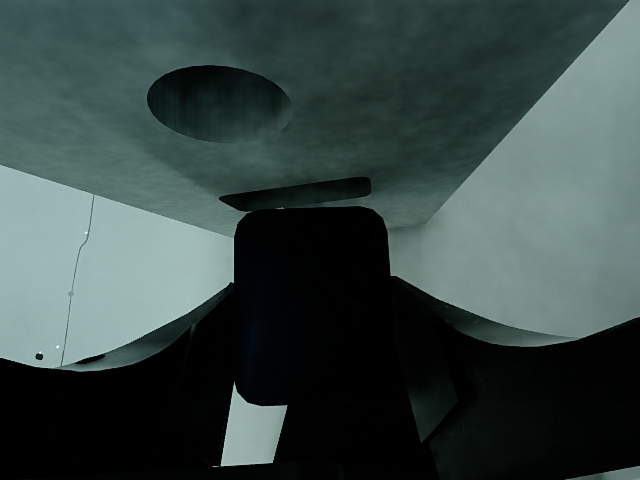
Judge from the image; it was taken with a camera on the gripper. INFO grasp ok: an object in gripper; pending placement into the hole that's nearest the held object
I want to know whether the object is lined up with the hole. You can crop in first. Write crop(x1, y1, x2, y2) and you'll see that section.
crop(100, 150, 400, 450)
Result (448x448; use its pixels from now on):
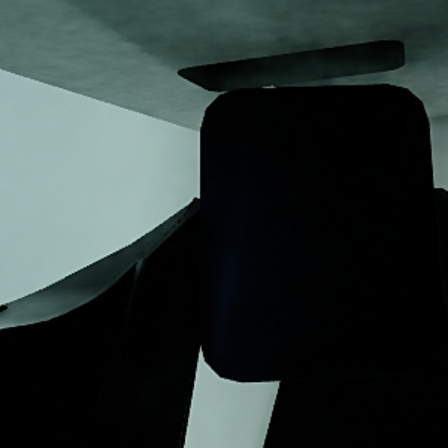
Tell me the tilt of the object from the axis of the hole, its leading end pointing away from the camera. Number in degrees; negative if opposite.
1
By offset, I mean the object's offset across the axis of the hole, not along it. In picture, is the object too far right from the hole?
Yes
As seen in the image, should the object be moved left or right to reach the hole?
Left
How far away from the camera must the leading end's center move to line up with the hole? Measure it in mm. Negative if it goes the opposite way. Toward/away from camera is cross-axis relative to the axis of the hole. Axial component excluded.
-2
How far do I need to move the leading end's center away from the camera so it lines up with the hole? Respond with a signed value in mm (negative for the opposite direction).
-2
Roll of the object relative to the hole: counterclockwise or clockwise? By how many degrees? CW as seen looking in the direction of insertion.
clockwise, 10°
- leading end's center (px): (314, 94)
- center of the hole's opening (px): (295, 69)
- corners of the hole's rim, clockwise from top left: (168, 70), (404, 37), (405, 68), (213, 93)
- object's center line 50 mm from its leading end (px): (319, 258)
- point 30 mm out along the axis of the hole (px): (303, 166)
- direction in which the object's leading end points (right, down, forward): [-0.04, -0.99, 0.16]
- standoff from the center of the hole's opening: 8 mm
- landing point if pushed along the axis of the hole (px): (312, 70)
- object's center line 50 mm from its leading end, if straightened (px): (328, 258)
